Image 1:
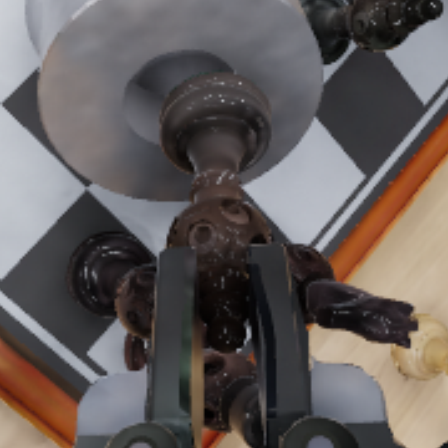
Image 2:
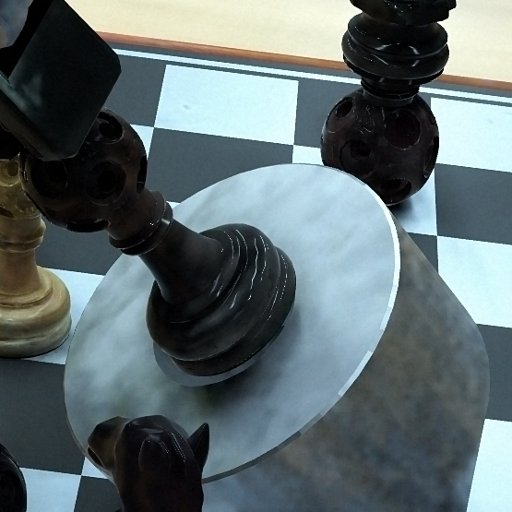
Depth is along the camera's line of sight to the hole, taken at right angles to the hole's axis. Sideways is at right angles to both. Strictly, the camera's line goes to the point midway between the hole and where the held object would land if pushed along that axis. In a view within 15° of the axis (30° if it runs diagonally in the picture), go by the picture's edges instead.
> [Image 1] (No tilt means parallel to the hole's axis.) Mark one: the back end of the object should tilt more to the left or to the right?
right

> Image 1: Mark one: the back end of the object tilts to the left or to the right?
left

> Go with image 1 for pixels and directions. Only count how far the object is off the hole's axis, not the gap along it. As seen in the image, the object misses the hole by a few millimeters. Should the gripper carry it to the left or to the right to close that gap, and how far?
To the left, 7 mm

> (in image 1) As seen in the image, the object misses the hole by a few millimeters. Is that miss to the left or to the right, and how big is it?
To the right, 7 mm

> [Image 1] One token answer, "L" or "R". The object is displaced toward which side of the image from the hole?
R

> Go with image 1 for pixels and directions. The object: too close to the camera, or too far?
Too far

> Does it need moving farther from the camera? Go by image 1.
No.
